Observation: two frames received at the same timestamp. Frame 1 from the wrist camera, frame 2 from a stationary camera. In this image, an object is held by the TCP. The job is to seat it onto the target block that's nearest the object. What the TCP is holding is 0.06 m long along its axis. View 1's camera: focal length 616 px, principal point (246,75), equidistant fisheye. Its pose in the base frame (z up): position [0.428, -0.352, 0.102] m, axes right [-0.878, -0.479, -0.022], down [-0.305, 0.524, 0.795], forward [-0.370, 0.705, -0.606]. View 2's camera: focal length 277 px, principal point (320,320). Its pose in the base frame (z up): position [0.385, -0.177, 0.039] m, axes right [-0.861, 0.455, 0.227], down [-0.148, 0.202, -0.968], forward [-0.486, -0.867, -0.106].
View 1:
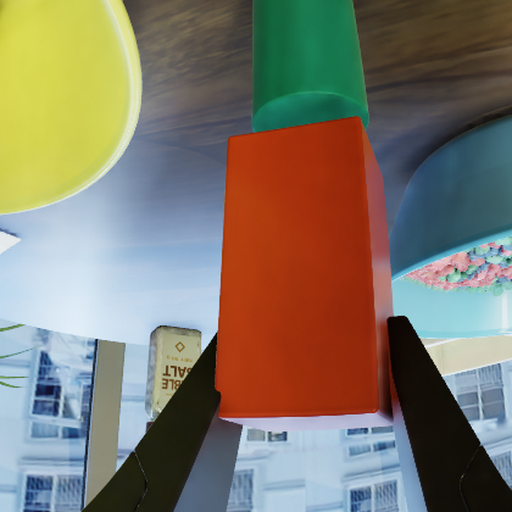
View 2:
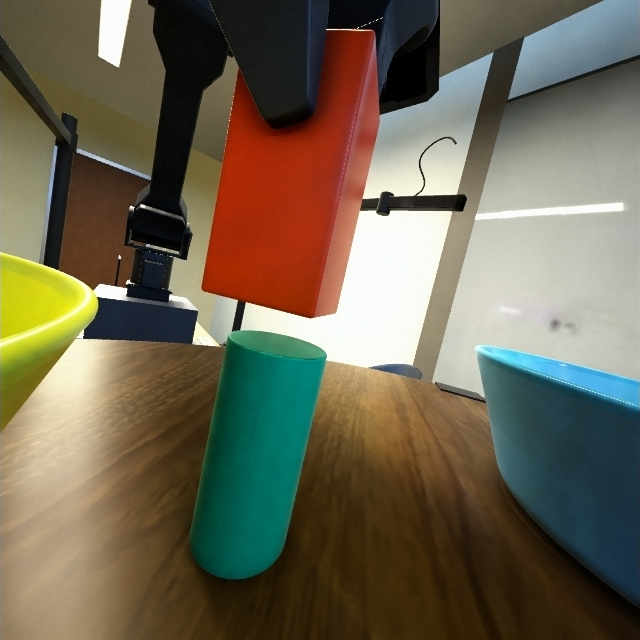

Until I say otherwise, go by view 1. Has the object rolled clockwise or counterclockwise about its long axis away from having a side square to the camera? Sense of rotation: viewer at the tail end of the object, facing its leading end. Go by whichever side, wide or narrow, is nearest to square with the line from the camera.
counterclockwise
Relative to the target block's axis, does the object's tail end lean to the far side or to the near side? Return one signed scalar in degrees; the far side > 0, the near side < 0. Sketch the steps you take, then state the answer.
If it were straight, the object would be seen about 60° from end-on
It's seen about 60° from end-on
Its tail end leans 60 - 60 = 0°
=> 0
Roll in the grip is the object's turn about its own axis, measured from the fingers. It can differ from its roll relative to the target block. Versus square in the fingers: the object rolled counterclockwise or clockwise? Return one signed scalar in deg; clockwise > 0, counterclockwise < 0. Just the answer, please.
-10
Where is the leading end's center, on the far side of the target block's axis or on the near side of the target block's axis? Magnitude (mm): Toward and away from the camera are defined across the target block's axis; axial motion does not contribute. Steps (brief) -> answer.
View 1: leading end at (309,157), target block at (310,126)
View 2: leading end at (277,304), target block at (279,342)
Let g be the gap along the axis, d the offset away from view 1's camera, and s the offset to the right in view 1
s ≈ -0.4 mm
In view 1 it looks 7.0 mm out along the axis: 0.84 g + 0.54 d = 7.0
In view 2 it looks -2.9 mm across the axis (right is positive): 0.84 d + 0.55 s = -2.9
Solving: g = 10.4 mm, d = -3.2 mm
=> 3.2 mm to the near side
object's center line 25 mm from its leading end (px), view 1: (312,260)
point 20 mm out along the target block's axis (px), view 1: (313,201)
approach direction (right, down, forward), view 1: [0.02, -0.80, 0.61]
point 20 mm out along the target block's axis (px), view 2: (294,273)
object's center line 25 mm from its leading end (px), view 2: (296,215)
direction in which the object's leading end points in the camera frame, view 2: [-0.22, 0.97, 0.11]
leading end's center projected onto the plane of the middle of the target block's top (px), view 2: (269,339)
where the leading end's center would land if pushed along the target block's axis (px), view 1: (308,119)
